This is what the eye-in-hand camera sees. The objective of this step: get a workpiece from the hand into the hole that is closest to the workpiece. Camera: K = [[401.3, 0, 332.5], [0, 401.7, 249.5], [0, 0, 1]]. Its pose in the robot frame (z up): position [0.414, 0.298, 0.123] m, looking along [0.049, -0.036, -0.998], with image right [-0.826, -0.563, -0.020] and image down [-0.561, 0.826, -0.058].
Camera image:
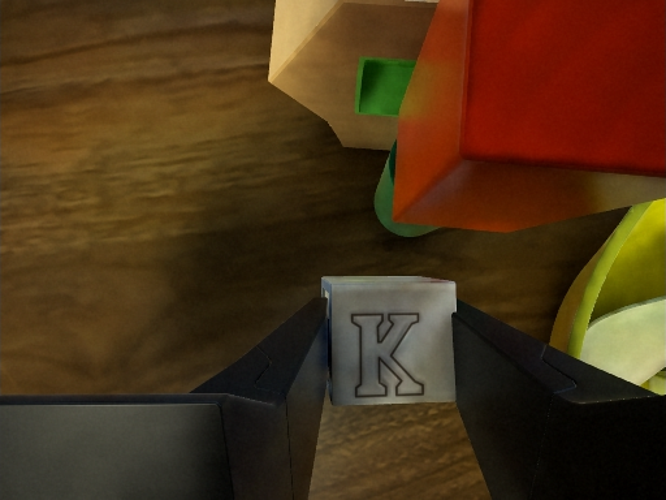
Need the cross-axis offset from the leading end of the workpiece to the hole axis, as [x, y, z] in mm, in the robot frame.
[-5.3, -3.0, 1.2]

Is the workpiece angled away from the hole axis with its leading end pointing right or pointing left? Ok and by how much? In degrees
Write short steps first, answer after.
Leading end at x=380, y=278
20 mm back along its center line: x=380, y=352
If it were straight, that would be at x=374, y=353
The difference has a component of 6.1 px right
At about 3.76 px/mm, that's 6.1 / 3.76 = 1.6 mm
Its back end leans asin(1.6 / 20) = 5° that way, so its leading end points left
Answer: left, 5°

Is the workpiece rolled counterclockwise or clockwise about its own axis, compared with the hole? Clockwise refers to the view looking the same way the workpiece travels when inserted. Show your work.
Across its leading end, its midline runs from x=325, y=279 to x=434, y=278
Matched to the hole, that would run from x=325, y=278 to x=436, y=278
So it's rolled about 7° clockwise
Answer: clockwise

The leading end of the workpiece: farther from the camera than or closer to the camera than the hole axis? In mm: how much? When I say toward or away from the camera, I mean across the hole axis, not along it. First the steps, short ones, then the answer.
Leading end at x=380, y=278, hole at x=417, y=93
Gap along the axis ≈ 51.3 mm
Pushed straight in, it lands at x=394, y=93
Its miss has a component of 0.7 px farther from the camera
Scale that way ≈ 1.64 px/mm
Offset = 0.7 / 1.64 = 0.4 mm
Answer: farther, 0.4 mm

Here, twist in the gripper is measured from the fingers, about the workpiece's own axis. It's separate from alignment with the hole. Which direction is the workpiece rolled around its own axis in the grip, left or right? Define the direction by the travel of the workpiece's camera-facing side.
right

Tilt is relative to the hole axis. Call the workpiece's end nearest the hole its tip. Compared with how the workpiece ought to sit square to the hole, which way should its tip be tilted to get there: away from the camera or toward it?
Away from the camera

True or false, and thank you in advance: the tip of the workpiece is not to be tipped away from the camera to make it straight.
False

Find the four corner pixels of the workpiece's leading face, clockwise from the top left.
x=321, y=276, x=417, y=275, x=456, y=281, x=330, y=282

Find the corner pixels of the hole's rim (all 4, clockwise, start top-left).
x=363, y=59, x=496, y=68, x=458, y=119, x=358, y=112

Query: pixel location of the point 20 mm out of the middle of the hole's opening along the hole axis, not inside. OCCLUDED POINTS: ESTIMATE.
x=412, y=165
